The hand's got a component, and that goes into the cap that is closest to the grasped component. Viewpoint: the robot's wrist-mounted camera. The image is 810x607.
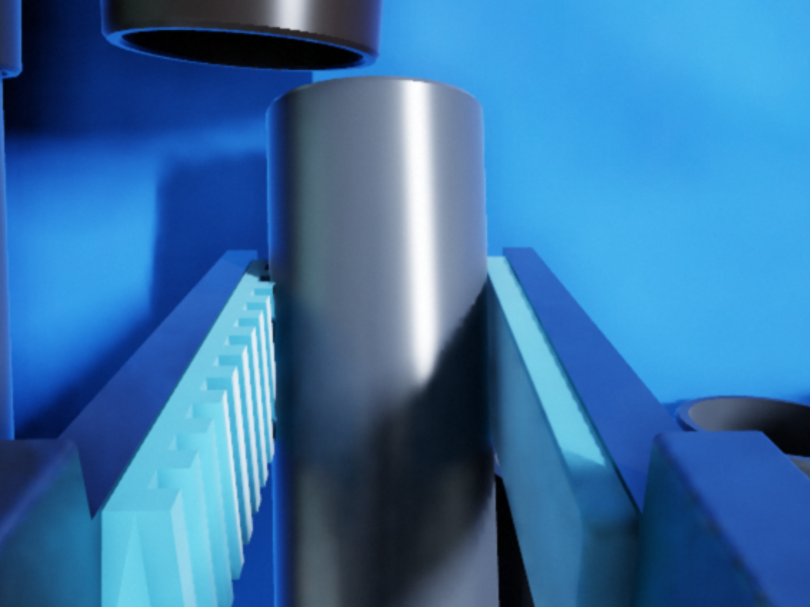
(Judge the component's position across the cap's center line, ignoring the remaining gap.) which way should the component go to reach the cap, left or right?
left

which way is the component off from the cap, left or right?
right

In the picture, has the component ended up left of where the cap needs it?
No

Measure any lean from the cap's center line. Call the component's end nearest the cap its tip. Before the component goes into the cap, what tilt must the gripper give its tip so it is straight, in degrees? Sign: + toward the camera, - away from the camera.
+12°

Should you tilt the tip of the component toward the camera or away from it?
toward

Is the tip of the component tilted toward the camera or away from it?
away

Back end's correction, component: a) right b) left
b

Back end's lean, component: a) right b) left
a

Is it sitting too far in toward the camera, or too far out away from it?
Too far out away from it

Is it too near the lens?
No
